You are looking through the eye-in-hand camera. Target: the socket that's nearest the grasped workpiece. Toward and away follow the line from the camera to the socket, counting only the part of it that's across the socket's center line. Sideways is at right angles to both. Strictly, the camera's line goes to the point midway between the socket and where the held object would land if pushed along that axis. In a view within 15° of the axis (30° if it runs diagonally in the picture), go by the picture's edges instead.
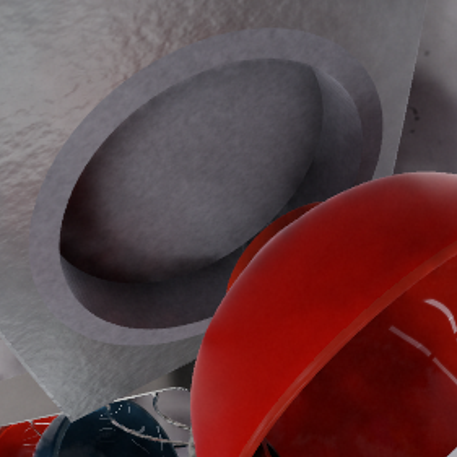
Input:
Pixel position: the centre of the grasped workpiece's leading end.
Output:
[298, 271]

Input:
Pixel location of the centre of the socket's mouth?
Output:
[225, 213]

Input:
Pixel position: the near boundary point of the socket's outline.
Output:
[138, 107]

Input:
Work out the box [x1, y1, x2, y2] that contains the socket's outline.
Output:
[59, 58, 362, 328]

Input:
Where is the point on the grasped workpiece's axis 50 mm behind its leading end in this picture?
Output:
[407, 388]

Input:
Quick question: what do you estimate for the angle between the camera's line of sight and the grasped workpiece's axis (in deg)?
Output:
52.9°

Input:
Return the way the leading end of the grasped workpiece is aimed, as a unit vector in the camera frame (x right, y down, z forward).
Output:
[-0.54, -0.60, 0.59]

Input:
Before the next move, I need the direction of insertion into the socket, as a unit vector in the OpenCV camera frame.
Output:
[-0.53, -0.70, 0.47]

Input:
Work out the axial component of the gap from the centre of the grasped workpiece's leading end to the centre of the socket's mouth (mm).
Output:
7.7 mm

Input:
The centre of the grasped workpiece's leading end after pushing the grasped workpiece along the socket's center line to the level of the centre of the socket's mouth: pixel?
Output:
[284, 254]

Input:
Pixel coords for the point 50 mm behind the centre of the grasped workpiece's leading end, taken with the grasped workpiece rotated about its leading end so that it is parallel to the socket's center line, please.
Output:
[401, 403]

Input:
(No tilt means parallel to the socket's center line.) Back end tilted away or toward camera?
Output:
toward

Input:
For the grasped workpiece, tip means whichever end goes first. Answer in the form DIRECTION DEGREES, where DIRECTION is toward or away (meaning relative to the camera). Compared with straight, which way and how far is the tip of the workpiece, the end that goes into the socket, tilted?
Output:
away 8.1

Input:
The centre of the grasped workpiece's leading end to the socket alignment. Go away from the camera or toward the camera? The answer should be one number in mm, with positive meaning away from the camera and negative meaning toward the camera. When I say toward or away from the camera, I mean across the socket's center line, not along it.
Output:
-33.2

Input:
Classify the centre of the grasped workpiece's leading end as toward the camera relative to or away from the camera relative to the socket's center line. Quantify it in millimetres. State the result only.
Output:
Away, 33.2 mm
